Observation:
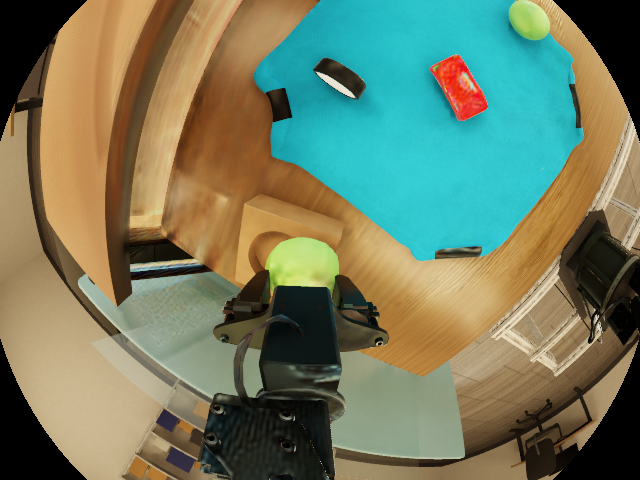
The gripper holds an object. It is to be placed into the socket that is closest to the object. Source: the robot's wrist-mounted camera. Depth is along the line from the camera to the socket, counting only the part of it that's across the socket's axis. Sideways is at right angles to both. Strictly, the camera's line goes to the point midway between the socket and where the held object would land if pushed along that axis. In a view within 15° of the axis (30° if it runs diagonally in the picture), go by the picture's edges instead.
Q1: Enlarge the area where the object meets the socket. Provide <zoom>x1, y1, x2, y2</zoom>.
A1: <zoom>210, 170, 430, 390</zoom>
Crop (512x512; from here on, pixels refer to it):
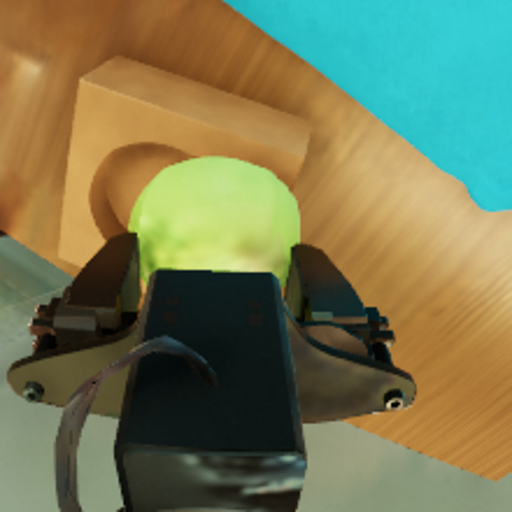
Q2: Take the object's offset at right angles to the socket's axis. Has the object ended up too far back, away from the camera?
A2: No
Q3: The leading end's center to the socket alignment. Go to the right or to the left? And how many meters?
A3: 0.0220 m left
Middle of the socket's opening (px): (160, 216)
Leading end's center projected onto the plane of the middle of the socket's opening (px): (225, 213)
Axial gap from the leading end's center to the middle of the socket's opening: 0.0151 m
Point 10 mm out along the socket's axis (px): (152, 230)
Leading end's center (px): (216, 234)
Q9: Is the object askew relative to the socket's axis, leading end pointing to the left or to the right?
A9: Left
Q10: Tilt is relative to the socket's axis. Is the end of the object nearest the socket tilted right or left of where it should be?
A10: left
